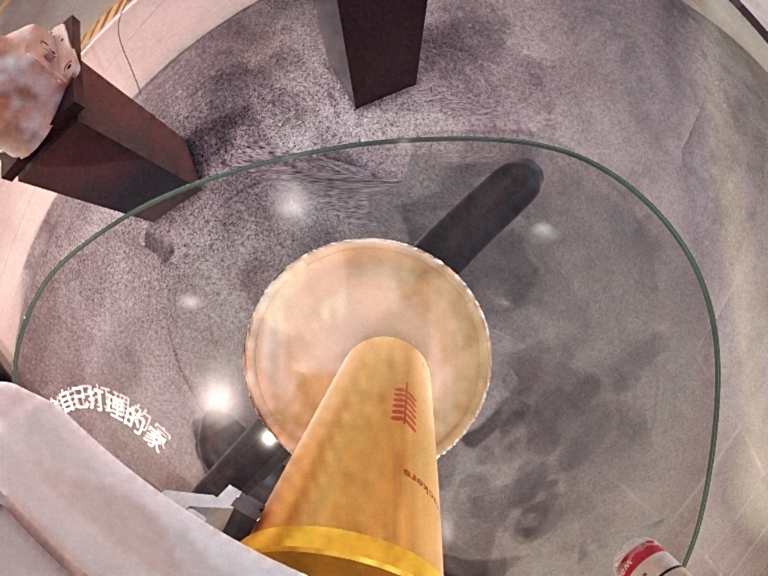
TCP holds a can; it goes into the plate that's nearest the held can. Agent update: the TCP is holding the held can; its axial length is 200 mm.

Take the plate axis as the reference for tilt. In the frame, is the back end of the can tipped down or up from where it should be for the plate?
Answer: down
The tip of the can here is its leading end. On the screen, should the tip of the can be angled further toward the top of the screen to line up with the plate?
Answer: No
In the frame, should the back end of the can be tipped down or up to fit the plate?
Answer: up
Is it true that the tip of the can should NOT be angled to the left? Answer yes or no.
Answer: no
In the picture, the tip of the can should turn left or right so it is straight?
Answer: left
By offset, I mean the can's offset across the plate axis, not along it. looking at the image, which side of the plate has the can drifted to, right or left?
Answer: right
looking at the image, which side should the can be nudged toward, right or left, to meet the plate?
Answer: left
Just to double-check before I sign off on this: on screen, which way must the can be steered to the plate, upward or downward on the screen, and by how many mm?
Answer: Upward, 7.0 mm
